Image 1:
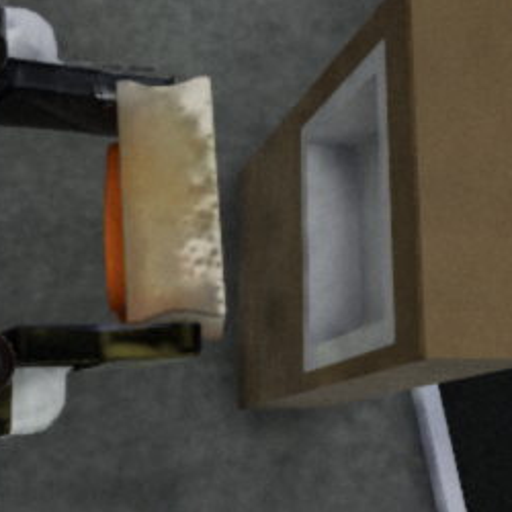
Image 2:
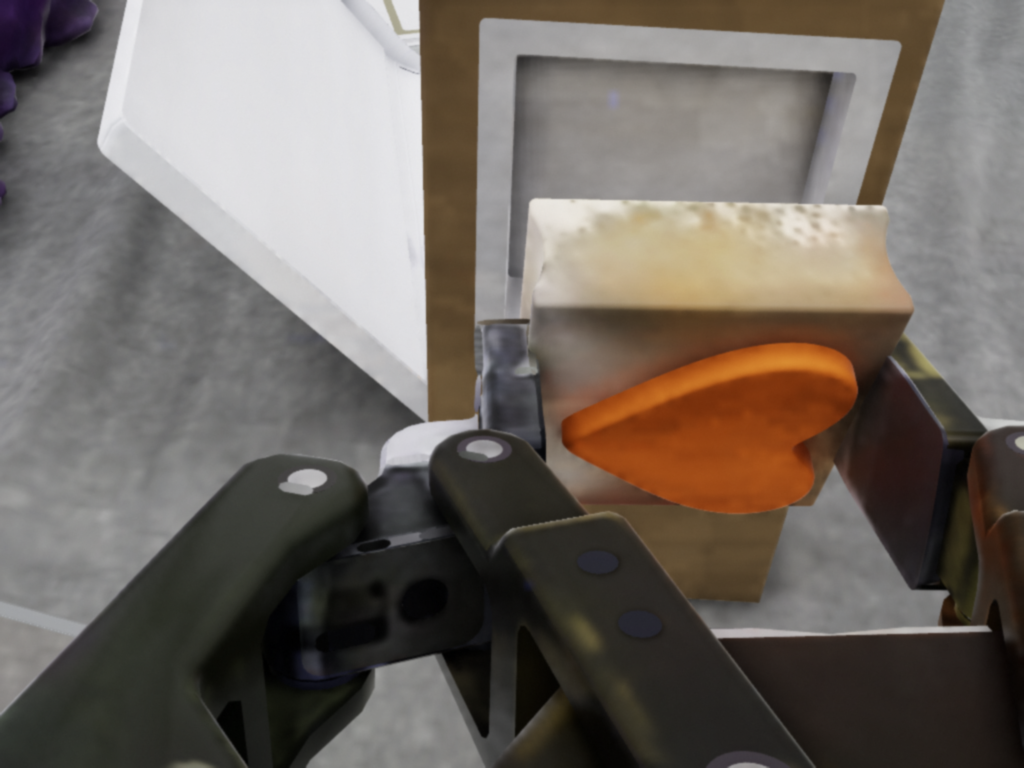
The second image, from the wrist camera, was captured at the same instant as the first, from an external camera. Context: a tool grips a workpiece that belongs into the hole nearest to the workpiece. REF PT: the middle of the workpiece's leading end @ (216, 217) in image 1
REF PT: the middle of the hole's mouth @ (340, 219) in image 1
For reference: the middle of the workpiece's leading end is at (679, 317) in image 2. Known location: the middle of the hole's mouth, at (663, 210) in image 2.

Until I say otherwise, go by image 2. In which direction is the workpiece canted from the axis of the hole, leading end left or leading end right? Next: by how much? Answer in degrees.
Left, 2 degrees
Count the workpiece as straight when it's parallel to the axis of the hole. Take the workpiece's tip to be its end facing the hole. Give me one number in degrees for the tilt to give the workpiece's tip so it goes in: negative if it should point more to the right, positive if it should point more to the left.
-2°
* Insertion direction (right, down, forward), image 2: [0.05, -0.69, 0.72]
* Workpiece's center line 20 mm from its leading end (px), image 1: (121, 223)
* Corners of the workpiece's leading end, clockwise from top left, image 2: (529, 195), (887, 202), (796, 412), (511, 409)
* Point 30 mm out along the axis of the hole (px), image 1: (208, 213)
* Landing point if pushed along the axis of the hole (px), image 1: (342, 222)
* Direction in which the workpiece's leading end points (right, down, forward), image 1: [0.98, -0.06, 0.19]
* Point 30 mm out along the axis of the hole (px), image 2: (672, 328)
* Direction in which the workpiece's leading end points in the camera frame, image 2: [-0.02, -0.82, 0.58]
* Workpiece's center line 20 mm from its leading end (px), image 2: (693, 429)
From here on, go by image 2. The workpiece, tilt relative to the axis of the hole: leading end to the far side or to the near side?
Near side
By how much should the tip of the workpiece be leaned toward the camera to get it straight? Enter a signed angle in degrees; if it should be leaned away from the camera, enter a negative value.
-11°
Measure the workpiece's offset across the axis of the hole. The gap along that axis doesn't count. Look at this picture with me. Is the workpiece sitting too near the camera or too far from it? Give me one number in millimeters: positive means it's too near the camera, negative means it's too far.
+0.7 mm
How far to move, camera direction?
0.7 mm away from the camera.
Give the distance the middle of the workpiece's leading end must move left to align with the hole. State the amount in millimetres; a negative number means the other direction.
1.1
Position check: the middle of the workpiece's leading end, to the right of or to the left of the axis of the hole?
Right
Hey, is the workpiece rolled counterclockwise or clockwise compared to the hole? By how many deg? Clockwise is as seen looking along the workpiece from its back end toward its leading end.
Clockwise, 1 degree
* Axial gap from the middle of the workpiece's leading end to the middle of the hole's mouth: 28.5 mm
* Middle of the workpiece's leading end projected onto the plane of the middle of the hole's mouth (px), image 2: (670, 205)
